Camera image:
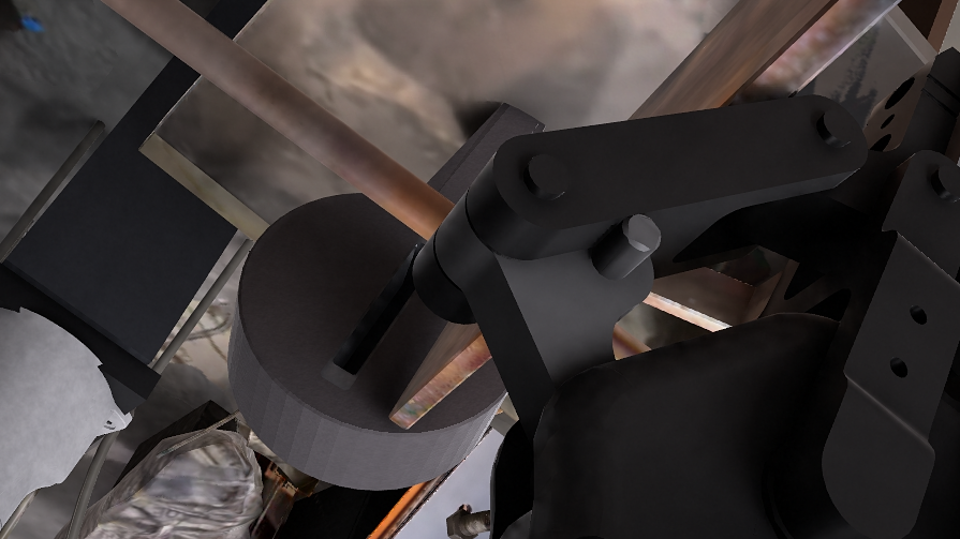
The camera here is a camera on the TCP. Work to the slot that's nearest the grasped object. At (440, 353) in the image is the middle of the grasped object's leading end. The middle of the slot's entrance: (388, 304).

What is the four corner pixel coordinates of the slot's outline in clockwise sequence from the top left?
(418, 241), (440, 253), (354, 376), (330, 362)

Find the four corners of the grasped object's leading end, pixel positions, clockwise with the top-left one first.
(473, 281), (491, 293), (404, 432), (385, 419)

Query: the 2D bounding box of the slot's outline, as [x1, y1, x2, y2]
[330, 241, 440, 376]

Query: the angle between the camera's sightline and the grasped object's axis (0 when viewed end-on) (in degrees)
30°

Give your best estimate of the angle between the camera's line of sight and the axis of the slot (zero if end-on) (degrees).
37°

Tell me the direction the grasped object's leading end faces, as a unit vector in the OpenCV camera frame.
[-0.37, 0.39, 0.84]

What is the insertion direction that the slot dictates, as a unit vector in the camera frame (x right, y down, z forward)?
[-0.27, 0.56, 0.78]

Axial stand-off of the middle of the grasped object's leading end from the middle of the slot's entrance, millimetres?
5.7 mm

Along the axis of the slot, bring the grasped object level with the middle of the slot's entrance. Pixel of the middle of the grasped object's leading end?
(435, 364)

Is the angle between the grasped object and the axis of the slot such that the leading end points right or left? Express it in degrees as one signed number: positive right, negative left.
-9

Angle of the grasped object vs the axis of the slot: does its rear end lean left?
no

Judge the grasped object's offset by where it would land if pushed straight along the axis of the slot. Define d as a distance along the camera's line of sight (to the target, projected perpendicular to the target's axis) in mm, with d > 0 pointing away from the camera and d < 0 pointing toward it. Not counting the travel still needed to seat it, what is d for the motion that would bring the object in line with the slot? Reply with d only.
12.9

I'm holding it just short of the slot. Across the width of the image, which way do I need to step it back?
To the left.

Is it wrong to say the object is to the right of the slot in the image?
No

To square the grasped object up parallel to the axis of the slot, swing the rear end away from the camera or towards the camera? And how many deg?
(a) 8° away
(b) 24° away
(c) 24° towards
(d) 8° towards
a

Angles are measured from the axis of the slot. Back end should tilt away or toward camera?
away
